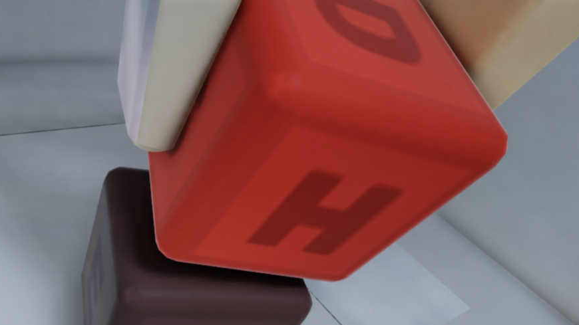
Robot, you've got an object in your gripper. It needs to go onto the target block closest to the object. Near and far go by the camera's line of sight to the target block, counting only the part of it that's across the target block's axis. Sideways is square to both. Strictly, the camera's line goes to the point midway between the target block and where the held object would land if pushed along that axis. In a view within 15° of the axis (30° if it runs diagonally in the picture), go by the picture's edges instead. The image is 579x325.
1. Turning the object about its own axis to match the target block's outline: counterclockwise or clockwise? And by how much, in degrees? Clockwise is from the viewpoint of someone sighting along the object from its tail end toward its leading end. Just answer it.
counterclockwise, 1 deg

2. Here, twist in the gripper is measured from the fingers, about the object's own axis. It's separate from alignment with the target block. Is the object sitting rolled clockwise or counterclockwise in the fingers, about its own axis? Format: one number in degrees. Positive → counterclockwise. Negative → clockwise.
-1

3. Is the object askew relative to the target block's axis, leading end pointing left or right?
left

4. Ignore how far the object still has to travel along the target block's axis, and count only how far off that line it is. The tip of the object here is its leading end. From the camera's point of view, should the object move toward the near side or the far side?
Toward the near side.

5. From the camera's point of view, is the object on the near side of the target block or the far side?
The far side.

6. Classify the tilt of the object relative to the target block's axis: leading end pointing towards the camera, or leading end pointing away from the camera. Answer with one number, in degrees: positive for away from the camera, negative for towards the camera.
7

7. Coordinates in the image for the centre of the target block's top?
(207, 226)

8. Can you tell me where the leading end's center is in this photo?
(235, 194)

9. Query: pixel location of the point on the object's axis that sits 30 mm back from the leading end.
(345, 52)

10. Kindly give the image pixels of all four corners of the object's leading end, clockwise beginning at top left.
(140, 109), (292, 146), (338, 287), (154, 263)

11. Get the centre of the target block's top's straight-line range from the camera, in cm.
8.9 cm

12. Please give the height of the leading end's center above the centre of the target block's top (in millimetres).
6 mm

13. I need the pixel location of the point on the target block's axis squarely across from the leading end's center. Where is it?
(219, 199)

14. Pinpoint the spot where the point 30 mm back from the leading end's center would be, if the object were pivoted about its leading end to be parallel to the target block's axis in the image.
(315, 25)

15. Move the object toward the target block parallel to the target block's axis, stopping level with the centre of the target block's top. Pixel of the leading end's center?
(222, 221)
